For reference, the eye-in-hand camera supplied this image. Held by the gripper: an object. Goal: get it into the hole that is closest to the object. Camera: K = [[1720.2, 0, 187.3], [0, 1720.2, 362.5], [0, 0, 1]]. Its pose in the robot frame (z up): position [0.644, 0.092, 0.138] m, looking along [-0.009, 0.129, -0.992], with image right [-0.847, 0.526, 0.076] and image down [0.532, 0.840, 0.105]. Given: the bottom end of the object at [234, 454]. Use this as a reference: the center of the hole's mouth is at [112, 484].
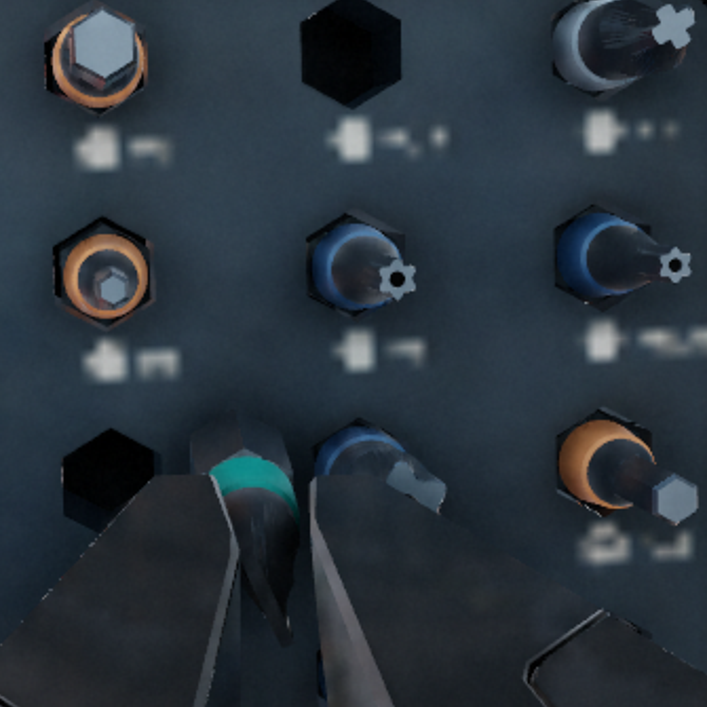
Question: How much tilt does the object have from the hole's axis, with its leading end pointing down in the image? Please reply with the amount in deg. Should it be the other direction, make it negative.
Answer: -10
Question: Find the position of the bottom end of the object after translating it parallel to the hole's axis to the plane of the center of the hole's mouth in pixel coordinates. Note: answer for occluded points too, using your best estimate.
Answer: [232, 451]
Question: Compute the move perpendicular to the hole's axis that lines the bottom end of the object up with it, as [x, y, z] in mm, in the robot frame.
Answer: [8.5, -2.6, 0.0]
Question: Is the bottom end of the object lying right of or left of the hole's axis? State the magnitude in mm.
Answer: right, 8.6 mm
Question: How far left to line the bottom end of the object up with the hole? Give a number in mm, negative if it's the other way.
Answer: 8.6
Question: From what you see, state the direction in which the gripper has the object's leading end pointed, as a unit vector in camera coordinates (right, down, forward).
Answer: [-0.05, -0.27, 0.96]
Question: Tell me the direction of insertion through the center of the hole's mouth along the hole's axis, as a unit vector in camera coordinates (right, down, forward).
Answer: [-0.08, -0.10, 0.99]
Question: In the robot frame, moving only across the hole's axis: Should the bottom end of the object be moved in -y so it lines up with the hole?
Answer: yes
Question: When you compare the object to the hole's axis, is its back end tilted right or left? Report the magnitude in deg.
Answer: left, 2°
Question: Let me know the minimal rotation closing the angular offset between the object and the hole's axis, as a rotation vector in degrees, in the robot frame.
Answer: [7, -6, 0]
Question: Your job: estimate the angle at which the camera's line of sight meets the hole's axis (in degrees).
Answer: 10°
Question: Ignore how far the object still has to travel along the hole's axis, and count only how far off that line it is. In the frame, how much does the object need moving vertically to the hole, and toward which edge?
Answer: 2.3 mm, toward the bottom edge
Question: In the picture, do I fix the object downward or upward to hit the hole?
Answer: Fix it downward in the picture.
